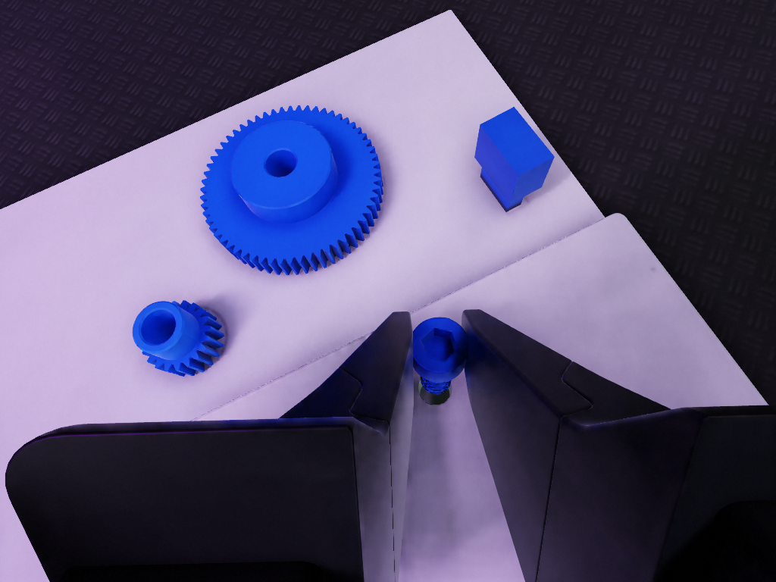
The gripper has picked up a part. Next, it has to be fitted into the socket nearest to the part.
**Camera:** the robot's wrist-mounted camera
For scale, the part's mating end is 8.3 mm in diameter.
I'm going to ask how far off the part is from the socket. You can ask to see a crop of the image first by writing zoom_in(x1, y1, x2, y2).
zoom_in(380, 320, 480, 420)
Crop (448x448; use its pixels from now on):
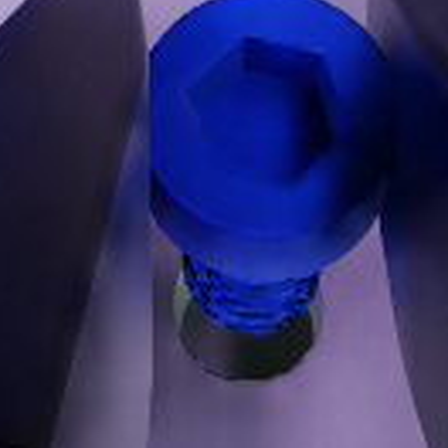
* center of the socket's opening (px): (247, 306)
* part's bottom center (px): (251, 265)
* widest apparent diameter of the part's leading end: 139 px
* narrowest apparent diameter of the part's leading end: 134 px
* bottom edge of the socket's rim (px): (250, 381)
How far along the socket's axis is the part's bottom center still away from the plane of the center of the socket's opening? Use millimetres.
Can't tell exactly when looking along the axis: about 0 to 10 mm. A side view would settle it.
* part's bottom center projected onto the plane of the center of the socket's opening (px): (251, 275)
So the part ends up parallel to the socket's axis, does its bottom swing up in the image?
yes
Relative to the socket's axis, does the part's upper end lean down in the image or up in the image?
up
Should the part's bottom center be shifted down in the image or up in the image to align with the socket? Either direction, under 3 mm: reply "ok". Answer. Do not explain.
ok
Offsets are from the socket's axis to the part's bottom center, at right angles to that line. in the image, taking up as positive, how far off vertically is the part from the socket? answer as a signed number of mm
+2 mm
